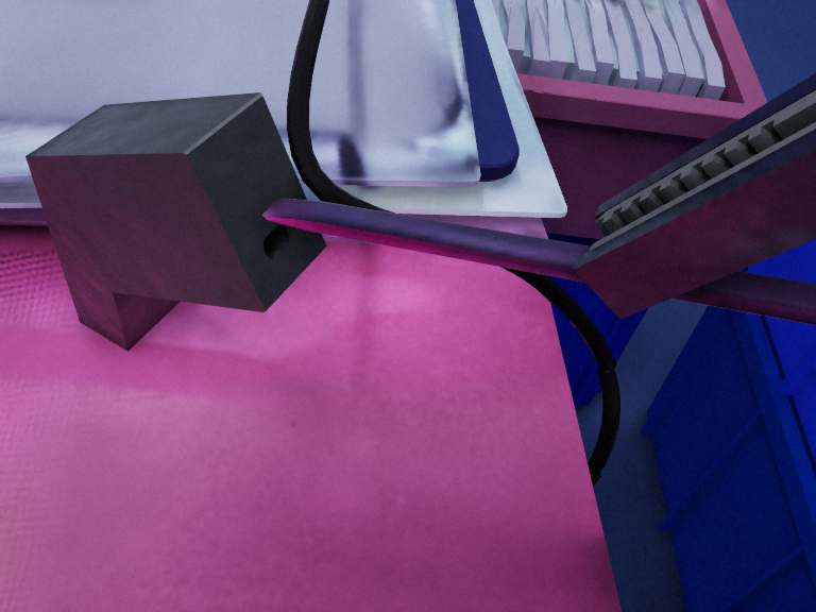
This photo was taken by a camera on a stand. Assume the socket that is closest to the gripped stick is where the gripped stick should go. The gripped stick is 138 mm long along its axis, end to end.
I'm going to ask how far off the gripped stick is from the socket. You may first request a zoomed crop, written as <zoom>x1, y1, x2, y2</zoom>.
<zoom>170, 90, 400, 320</zoom>
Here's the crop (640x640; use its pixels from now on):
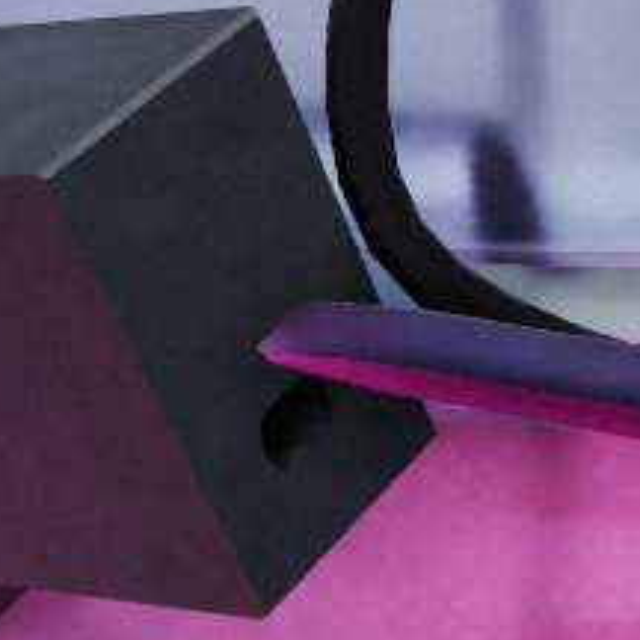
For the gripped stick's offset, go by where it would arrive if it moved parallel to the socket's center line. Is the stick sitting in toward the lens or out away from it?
in
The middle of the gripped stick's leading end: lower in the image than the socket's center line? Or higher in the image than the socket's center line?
Higher
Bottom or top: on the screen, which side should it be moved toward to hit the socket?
bottom
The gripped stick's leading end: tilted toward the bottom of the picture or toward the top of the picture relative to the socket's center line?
Up
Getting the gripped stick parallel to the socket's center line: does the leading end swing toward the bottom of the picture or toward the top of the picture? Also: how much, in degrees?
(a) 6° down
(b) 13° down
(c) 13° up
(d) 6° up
a
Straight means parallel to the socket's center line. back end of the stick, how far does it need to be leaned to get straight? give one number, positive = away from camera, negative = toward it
-10°
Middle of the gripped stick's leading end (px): [279, 328]
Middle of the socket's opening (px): [297, 422]
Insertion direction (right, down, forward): [-0.83, -0.09, 0.55]
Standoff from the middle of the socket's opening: 2.0 mm
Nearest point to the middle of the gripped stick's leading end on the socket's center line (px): [316, 423]
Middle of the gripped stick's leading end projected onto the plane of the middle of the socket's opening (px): [260, 328]
